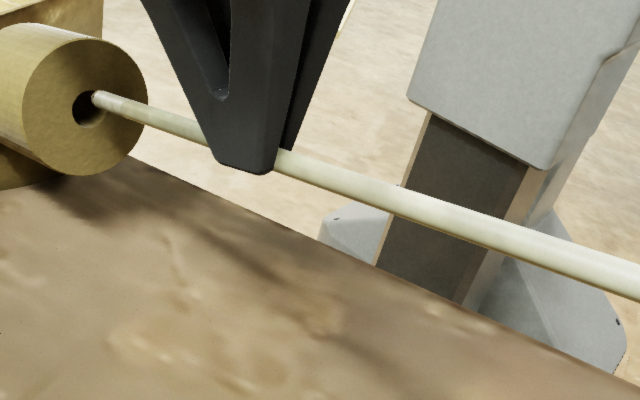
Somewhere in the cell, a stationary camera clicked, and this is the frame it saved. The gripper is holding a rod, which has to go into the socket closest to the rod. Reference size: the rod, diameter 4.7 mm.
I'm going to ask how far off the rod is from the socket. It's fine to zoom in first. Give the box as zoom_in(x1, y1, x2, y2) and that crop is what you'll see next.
zoom_in(40, 20, 170, 150)
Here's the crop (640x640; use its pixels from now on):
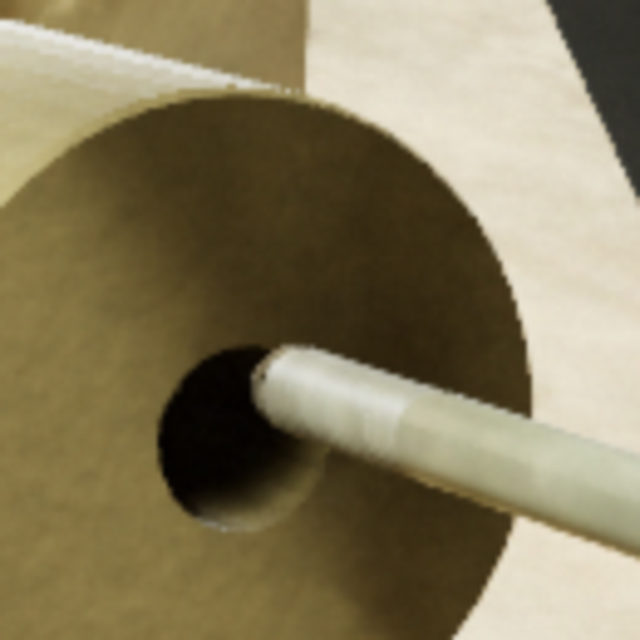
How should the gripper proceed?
Swing the rod's tail end 3° further from the camera, pivoting on its leading end. Move the rod 3.5 mm toward the bottom of the picture. Then guide it straight in.
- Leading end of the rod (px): (277, 382)
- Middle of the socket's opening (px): (245, 439)
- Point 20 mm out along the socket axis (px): (456, 518)
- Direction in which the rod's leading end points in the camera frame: [-0.72, -0.27, 0.64]
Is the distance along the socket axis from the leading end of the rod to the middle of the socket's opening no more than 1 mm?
No
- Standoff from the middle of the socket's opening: 3.9 mm
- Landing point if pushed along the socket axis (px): (238, 368)
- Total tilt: 3°
